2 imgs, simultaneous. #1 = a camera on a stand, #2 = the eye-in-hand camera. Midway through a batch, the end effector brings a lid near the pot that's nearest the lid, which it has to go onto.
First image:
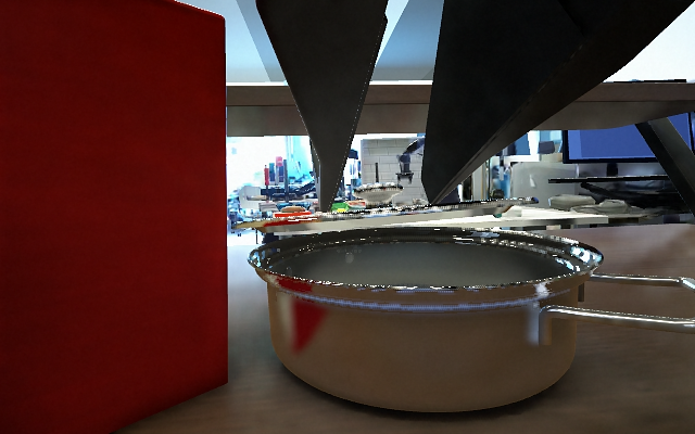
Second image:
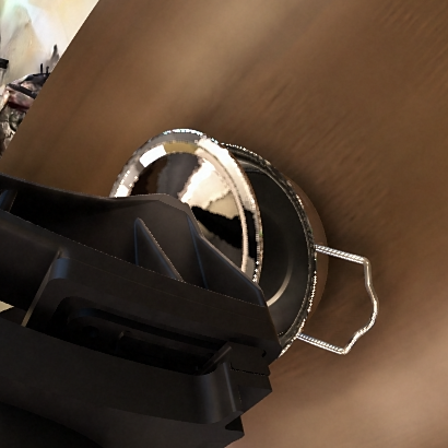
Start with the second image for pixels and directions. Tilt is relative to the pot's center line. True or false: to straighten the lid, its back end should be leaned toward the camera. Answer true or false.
true

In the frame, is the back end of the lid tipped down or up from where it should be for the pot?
up

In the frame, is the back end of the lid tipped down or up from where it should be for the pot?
up

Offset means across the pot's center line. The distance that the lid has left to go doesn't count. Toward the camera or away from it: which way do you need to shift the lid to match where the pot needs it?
Toward

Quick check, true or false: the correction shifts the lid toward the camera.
True

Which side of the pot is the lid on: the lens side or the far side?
the far side

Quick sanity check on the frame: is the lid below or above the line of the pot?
Above

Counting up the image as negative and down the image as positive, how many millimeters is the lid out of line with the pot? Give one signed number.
-8.7 mm
